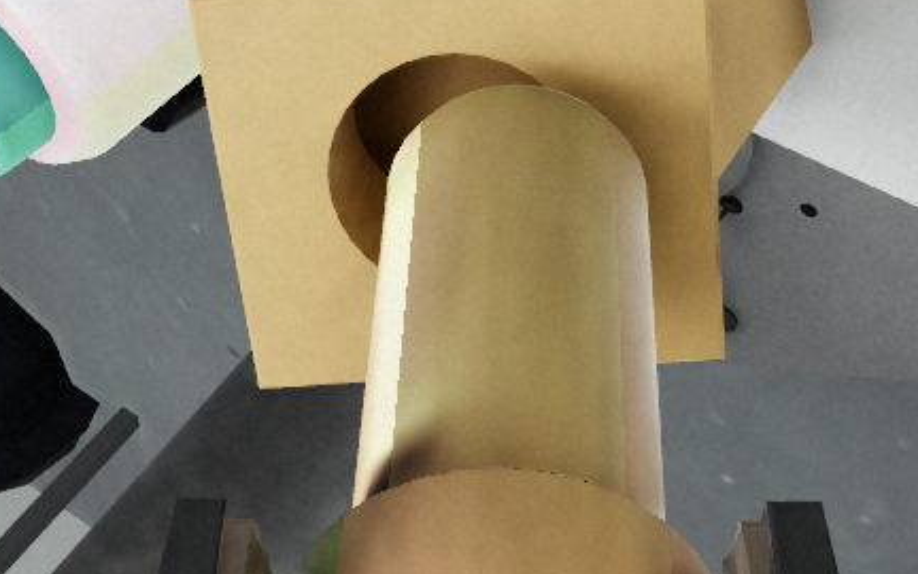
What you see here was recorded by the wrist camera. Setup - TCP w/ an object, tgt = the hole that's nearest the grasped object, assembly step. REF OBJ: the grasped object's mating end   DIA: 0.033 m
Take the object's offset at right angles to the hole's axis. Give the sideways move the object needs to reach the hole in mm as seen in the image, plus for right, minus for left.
-7.9 mm
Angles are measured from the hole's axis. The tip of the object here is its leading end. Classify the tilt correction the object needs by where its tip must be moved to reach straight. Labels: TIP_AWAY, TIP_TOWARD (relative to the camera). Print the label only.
TIP_AWAY
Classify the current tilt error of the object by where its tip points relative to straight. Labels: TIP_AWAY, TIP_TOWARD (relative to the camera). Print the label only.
TIP_TOWARD
